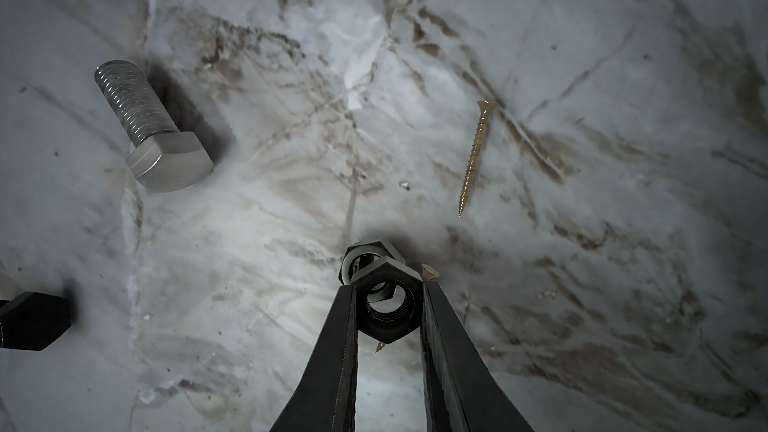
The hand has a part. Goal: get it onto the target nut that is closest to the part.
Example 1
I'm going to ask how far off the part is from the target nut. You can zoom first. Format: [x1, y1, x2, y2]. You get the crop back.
[310, 200, 480, 370]
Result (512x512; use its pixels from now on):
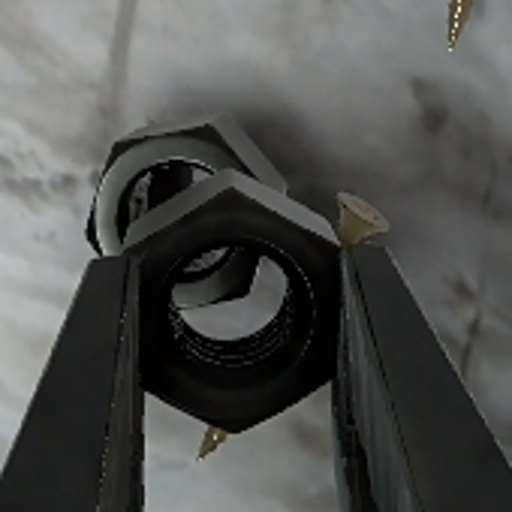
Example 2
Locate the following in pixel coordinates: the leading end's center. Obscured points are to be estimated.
[229, 277]
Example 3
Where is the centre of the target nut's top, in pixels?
[178, 222]
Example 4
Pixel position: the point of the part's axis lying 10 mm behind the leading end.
[232, 309]
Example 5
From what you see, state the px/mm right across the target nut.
8.5
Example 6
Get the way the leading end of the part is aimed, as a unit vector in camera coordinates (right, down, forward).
[-0.02, -0.08, 1.00]
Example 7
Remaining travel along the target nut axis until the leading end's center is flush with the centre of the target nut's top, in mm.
9.8 mm
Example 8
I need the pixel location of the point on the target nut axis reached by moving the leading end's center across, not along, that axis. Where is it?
[159, 244]
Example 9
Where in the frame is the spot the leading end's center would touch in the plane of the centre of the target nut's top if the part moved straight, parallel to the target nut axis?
[241, 251]
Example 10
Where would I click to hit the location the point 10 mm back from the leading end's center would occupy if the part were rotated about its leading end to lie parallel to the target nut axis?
[213, 308]
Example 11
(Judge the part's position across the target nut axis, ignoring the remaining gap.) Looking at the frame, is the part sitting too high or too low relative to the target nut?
Too low
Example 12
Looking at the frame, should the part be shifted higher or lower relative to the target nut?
Higher
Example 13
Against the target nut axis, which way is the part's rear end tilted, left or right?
right
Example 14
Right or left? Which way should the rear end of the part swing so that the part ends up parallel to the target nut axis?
left
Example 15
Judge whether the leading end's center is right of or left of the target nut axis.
right
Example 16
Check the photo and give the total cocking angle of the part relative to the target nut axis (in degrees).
10.2
